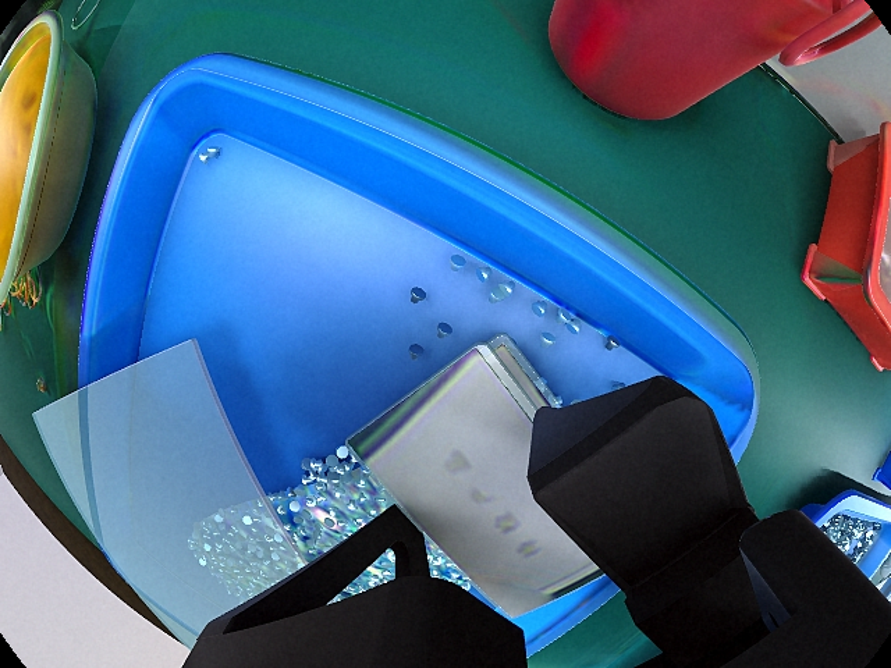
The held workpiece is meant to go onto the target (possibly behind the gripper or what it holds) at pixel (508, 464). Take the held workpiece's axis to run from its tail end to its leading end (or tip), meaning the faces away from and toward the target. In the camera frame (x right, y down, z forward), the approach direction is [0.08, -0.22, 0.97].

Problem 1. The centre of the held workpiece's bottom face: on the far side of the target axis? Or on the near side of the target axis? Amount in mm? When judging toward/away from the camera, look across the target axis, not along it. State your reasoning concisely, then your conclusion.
Leading end at (501, 507), target at (508, 464)
Gap along the axis ≈ 31.5 mm
Pushed straight on, it lands at (497, 459)
Its miss has a component of 6.1 px to the near side
Scale that way ≈ 2.0 px/mm
Offset = 6.1 / 2.0 = 3.0 mm
Answer: 3.0 mm to the near side
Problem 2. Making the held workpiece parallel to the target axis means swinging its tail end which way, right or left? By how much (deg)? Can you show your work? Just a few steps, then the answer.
Leading end at (501, 507)
10 mm back along its center line: (501, 524)
If it were straight, that would be at (503, 527)
The difference has a component of 1.8 px left
At about 3.19 px/mm, that's 1.8 / 3.19 = 0.6 mm
Its tail end leans asin(0.6 / 10) = 3° that way, so its leading end points right
Answer: 3° right
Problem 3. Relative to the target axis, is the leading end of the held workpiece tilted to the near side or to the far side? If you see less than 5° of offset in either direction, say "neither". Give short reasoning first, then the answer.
If it were straight, the held workpiece would be seen about 40° from end-on
It's seen about 33° from end-on
Its tail end leans 40 - 33 = 7° to the near side, so its leading end points to the far side
Answer: far side
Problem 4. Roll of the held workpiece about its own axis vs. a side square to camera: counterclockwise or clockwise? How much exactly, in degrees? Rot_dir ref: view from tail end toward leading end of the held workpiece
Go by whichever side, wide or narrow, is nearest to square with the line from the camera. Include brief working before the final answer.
Across its leading end, its midline runs from (434, 543) to (576, 461)
Square to the camera, that would run from (415, 504) to (588, 505)
So it's rolled about 36° counterclockwise
Answer: 36° counterclockwise
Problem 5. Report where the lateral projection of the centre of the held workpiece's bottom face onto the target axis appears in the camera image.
(514, 513)
